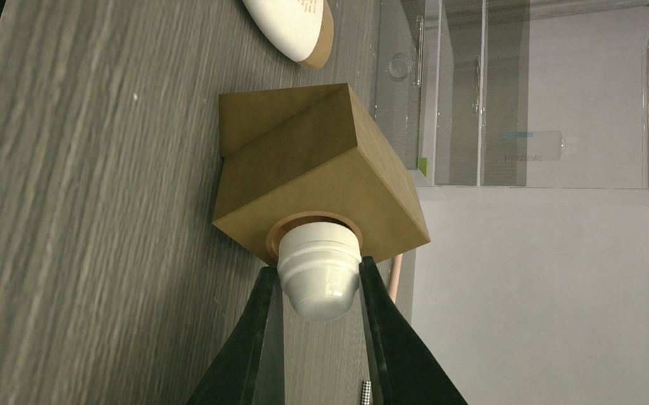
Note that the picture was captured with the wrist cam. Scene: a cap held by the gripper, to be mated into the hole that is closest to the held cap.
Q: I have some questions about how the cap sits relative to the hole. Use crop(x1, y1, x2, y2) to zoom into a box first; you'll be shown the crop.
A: crop(250, 190, 400, 340)
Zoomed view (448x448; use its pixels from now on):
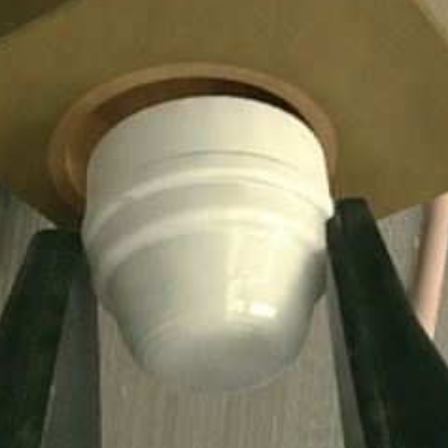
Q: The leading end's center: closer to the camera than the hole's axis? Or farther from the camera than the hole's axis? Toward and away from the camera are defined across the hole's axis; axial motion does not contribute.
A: Closer
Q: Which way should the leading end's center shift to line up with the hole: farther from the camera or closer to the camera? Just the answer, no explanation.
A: Farther
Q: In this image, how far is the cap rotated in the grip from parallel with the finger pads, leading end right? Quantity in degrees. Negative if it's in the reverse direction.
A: -1
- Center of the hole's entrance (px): (193, 161)
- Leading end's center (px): (206, 172)
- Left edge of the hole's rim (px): (66, 166)
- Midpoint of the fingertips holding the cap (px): (213, 275)
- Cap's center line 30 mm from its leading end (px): (217, 364)
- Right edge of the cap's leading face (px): (324, 166)
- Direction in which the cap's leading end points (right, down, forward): [-0.06, -0.73, 0.69]
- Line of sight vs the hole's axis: 51°
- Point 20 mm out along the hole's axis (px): (196, 279)
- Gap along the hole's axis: 4 mm
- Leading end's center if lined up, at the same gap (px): (193, 181)
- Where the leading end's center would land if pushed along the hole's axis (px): (205, 152)
